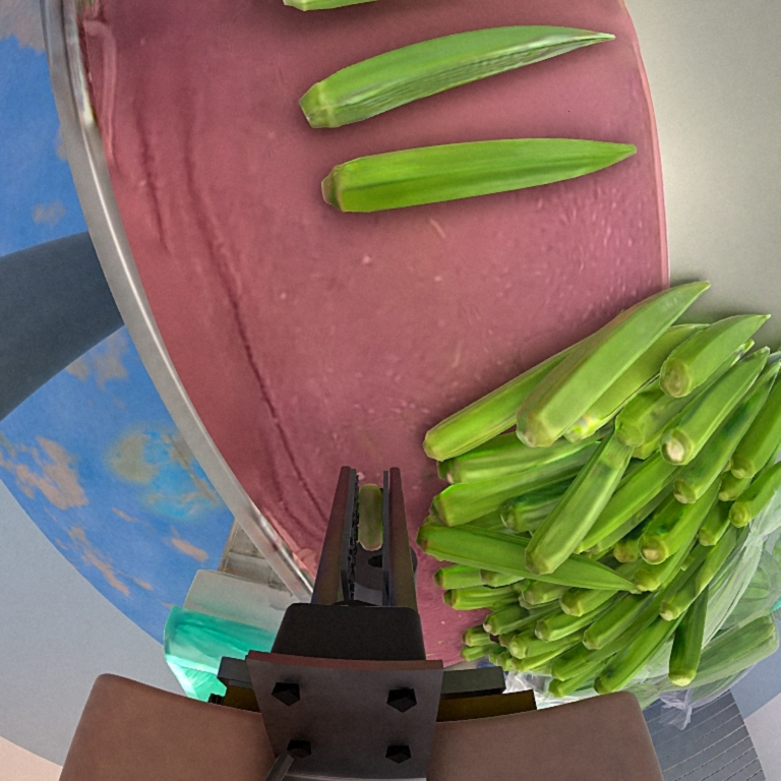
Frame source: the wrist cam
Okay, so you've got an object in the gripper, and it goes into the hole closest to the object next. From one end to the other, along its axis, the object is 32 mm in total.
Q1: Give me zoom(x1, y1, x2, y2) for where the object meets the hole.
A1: zoom(310, 470, 470, 630)
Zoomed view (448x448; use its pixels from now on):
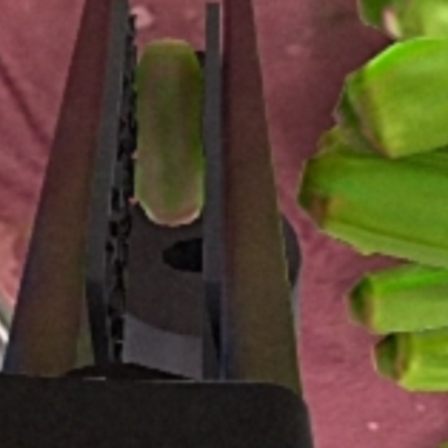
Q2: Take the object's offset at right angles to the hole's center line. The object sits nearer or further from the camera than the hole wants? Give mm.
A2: Nearer, 8 mm.
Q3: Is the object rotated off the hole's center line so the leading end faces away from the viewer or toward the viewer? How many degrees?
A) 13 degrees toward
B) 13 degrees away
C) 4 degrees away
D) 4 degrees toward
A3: A
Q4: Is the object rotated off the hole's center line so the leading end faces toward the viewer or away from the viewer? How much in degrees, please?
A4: 13 degrees toward
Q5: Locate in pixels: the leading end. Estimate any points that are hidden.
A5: [173, 214]
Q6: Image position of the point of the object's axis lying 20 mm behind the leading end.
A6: [164, 113]
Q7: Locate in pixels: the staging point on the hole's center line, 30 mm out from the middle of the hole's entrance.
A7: [193, 148]
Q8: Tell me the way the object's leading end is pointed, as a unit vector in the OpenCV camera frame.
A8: [0.04, 0.96, 0.28]
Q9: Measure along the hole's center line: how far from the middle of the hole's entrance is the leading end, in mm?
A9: 23 mm
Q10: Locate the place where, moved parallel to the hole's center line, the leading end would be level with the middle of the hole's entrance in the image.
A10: [181, 292]
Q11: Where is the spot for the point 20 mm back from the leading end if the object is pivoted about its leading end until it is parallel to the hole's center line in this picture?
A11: [165, 132]
